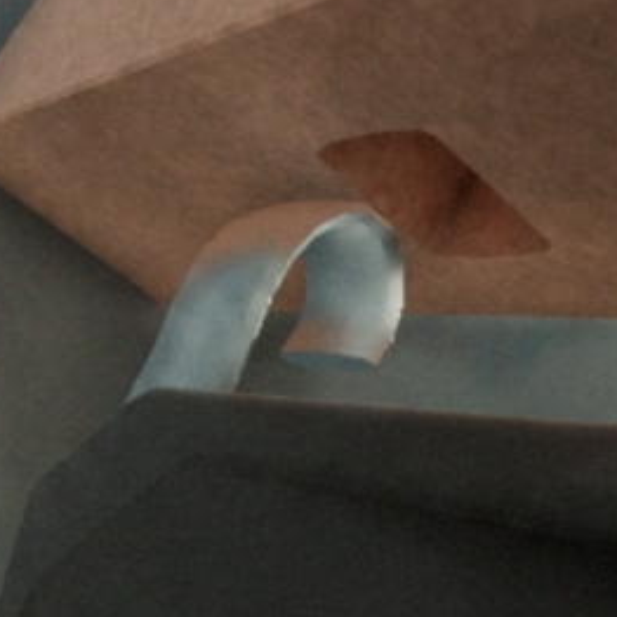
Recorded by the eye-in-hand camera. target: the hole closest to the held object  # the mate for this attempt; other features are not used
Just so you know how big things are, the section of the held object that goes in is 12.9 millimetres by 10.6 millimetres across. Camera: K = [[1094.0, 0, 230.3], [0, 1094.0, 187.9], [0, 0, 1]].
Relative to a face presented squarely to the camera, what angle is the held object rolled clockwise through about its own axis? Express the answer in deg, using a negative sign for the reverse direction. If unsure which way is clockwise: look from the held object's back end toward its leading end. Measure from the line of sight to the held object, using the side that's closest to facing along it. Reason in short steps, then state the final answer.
Across its leading end, its midline runs from (306, 185) to (369, 242)
Square to the camera, that would run from (293, 193) to (383, 236)
So it's rolled about 35° clockwise
So: 35

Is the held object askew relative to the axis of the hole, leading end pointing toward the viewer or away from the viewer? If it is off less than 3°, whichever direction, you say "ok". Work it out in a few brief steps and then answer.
If it were straight, the held object would be seen about 67° from end-on
It's seen about 66° from end-on
Its back end leans 67 - 66 = 1° toward the viewer, so its leading end points away from the viewer
So: ok

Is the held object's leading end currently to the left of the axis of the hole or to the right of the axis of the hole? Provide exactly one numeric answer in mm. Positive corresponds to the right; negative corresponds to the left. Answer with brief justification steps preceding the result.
Leading end at (338, 214), hole at (430, 198)
Gap along the axis ≈ 2.1 mm
Pushed straight in, it lands at (349, 191)
Its miss has a component of 75.3 px to the left
Scale that way ≈ 13.83 px/mm
Offset = 75.3 / 13.83 = 5.4 mm
So: -5.4

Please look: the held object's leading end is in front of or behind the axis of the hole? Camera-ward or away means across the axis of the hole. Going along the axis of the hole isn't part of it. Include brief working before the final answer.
Leading end at (338, 214), hole at (430, 198)
Gap along the axis ≈ 2.1 mm
Pushed straight in, it lands at (349, 191)
Its miss has a component of 28.7 px away from the viewer
Scale that way ≈ 5.8 px/mm
Offset = 28.7 / 5.8 = 4.9 mm
So: Behind

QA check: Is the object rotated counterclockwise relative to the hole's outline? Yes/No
No

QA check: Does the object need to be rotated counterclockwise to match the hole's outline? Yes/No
Yes

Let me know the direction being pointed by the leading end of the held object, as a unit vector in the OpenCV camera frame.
[0.44, -0.81, 0.39]

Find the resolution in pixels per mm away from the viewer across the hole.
6.2
